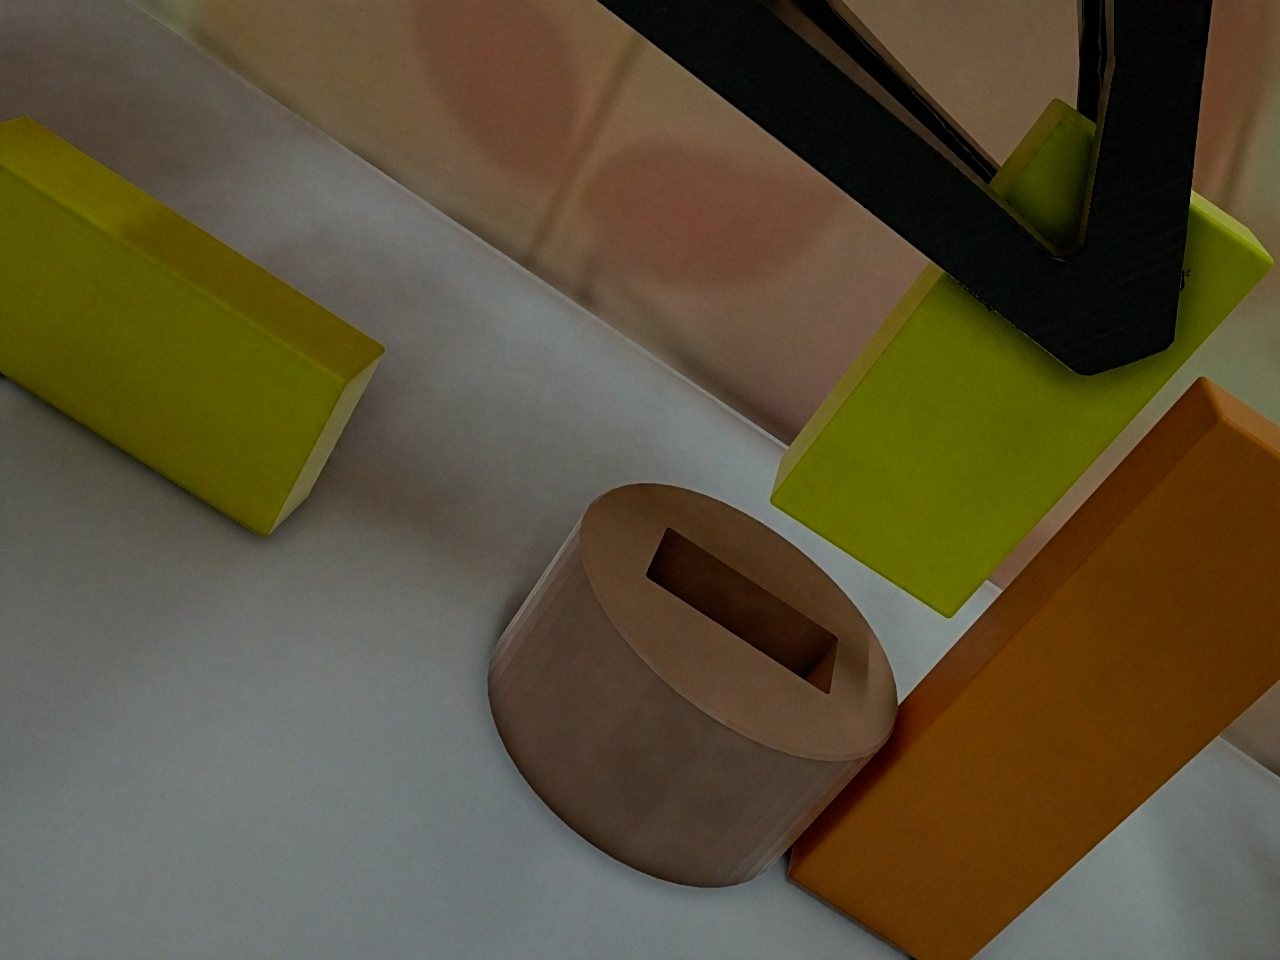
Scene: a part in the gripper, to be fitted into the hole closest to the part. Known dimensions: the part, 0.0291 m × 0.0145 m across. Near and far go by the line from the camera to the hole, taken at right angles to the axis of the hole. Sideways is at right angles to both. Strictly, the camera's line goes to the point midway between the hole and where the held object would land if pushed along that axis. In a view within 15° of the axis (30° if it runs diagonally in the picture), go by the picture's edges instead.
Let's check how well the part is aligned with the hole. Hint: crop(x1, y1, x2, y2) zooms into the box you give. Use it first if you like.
crop(620, 100, 1280, 760)
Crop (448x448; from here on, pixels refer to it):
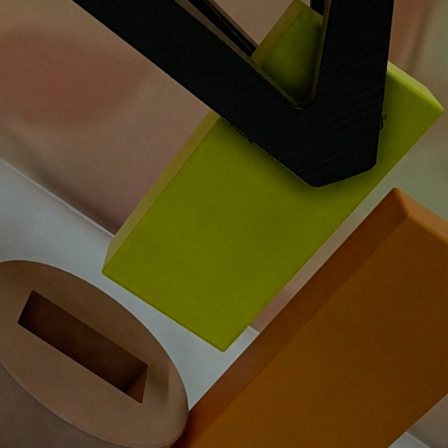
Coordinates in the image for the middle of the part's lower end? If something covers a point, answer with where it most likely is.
(164, 297)
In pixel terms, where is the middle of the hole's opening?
(85, 344)
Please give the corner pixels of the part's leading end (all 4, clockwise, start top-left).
(108, 243), (223, 318), (223, 354), (99, 273)
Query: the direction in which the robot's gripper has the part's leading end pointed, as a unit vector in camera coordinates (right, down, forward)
[-0.50, 0.73, 0.47]
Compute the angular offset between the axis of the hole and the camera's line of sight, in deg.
61 degrees
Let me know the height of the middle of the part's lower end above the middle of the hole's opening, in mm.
18.0 mm
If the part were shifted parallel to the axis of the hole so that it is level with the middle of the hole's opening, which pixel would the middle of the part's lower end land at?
(114, 357)
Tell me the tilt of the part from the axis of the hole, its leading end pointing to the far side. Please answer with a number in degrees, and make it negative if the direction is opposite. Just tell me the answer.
1
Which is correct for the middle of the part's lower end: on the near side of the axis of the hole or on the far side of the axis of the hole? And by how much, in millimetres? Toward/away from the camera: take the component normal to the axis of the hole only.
Far side, 3.6 mm
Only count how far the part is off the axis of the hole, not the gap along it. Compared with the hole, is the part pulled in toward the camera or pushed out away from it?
Pushed out
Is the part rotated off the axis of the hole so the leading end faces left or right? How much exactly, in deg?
0 degrees
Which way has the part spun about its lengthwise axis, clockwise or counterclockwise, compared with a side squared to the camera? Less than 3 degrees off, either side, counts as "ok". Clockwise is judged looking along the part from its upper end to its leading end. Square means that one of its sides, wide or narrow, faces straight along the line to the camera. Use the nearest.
Counterclockwise
